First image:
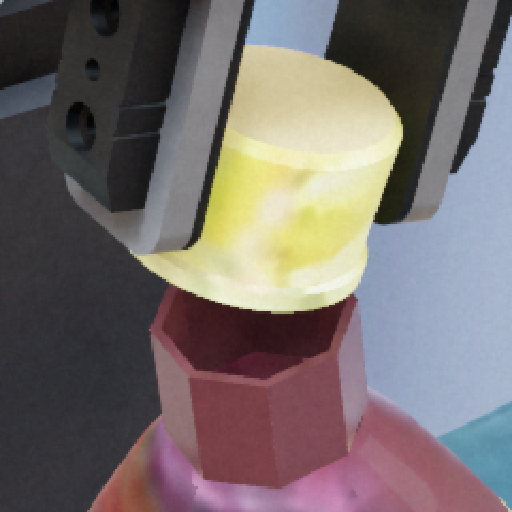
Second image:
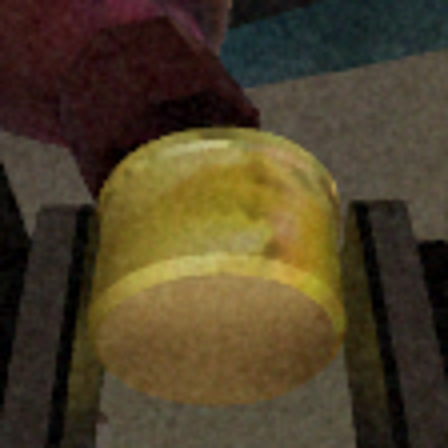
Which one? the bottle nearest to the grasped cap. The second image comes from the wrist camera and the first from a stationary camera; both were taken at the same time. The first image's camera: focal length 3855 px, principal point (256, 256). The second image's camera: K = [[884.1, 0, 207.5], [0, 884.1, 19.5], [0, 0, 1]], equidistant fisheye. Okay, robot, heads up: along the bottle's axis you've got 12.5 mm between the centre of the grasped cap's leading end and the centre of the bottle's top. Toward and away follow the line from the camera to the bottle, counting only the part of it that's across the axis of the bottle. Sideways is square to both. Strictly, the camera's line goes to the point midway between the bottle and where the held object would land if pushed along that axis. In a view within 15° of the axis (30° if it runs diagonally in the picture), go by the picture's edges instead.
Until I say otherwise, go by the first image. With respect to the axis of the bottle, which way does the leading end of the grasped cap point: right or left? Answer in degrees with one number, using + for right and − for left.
-20
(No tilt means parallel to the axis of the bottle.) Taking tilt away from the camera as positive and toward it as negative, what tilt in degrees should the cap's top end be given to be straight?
-12°
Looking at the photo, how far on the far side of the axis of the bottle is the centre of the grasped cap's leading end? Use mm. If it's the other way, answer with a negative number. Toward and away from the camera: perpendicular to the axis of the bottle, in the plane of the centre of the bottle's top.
-0.1
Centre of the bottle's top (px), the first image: (253, 313)
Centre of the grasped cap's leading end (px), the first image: (238, 245)
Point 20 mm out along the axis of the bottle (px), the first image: (240, 202)
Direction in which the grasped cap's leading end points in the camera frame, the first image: [-0.26, 0.84, 0.48]
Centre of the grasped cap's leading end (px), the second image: (219, 215)
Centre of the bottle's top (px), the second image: (179, 160)
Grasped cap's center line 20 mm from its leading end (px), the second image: (220, 329)
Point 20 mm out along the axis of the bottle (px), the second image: (236, 251)
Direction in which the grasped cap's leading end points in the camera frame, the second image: [0.00, -0.54, 0.84]
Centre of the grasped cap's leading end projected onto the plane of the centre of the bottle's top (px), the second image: (184, 160)
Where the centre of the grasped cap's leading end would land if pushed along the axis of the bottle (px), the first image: (246, 314)
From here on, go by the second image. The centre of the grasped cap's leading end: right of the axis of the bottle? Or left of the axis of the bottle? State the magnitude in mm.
Right, 0.6 mm
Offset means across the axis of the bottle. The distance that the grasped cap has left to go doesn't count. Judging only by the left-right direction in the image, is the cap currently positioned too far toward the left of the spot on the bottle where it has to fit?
No
